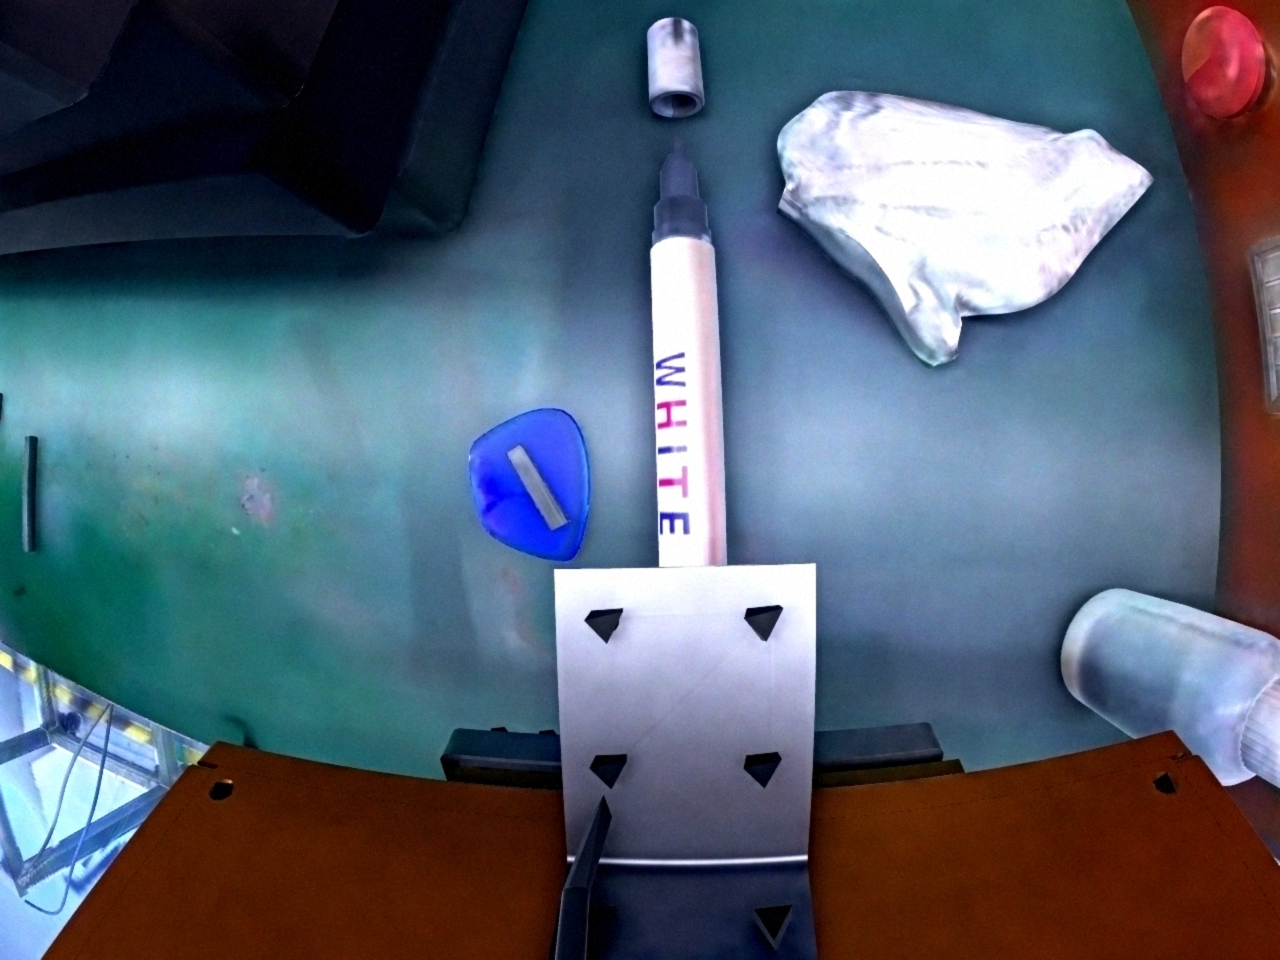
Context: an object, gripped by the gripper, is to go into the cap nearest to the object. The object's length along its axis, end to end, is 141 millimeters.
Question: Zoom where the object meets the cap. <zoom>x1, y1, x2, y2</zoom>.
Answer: <zoom>610, 20, 820, 230</zoom>
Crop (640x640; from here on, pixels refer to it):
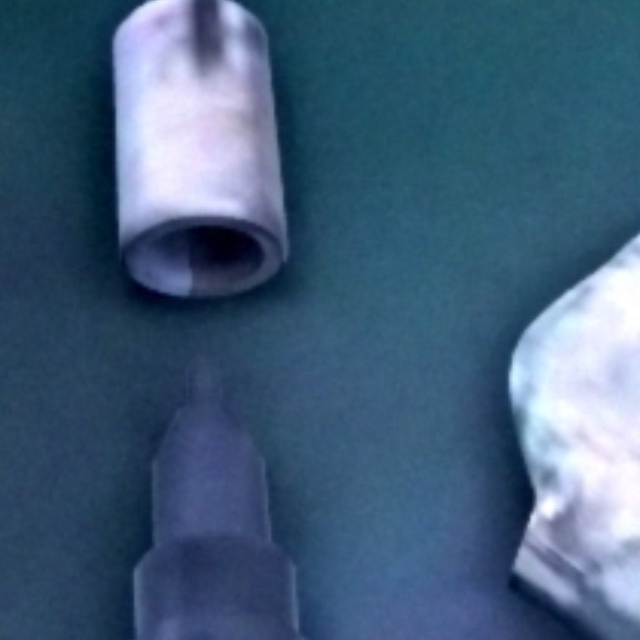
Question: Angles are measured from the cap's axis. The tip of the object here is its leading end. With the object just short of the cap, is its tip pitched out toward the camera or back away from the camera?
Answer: Back away from the camera
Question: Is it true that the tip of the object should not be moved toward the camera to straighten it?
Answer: No
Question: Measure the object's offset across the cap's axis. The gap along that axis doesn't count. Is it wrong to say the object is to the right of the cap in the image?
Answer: Yes
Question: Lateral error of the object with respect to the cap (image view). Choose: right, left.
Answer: Left
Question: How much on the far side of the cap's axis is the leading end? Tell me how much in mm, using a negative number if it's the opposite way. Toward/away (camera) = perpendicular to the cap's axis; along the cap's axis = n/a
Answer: -2
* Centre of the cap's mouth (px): [203, 257]
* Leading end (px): [202, 355]
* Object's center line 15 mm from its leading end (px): [210, 497]
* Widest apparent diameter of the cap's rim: 122 px
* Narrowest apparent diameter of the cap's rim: 62 px
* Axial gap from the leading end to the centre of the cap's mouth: 12 mm
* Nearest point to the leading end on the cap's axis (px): [210, 365]
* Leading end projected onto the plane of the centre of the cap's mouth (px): [196, 247]
